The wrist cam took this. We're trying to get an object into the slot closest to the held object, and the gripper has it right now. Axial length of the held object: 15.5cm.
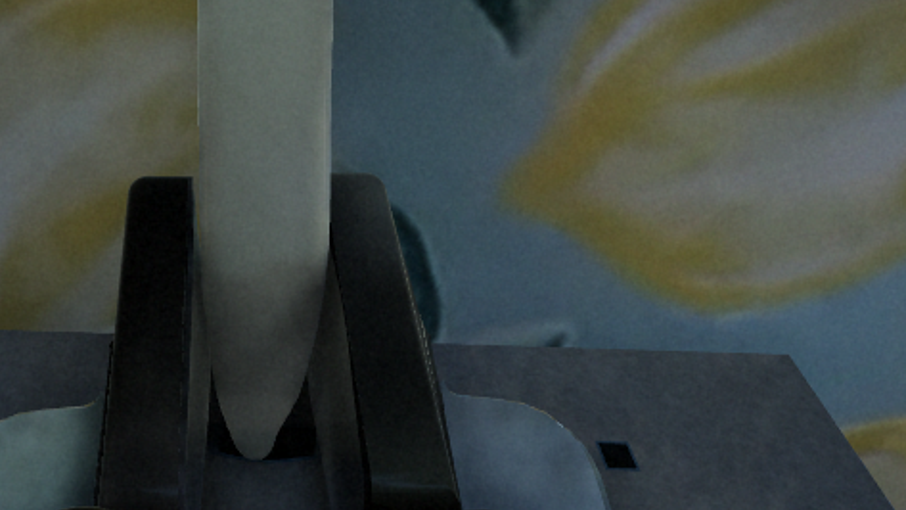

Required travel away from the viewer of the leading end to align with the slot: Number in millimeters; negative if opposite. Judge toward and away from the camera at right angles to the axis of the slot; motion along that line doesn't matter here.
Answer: 2
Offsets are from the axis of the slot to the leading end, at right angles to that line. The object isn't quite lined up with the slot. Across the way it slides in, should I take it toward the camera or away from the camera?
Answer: away
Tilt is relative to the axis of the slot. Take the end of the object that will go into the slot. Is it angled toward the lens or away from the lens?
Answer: Toward the lens
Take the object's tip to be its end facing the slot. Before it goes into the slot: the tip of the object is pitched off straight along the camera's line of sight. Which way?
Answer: Toward the lens
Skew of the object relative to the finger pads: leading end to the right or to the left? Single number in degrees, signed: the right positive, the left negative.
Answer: -1
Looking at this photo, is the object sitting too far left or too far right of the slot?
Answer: It's sitting too far left.
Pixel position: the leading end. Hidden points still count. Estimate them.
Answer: (253, 449)
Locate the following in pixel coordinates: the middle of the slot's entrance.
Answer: (267, 442)
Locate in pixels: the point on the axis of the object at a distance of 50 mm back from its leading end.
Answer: (272, 55)
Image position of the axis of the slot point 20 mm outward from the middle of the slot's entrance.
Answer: (276, 322)
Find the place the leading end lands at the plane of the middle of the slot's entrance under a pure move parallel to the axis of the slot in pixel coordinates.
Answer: (253, 453)
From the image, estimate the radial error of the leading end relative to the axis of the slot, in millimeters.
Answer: 2 mm
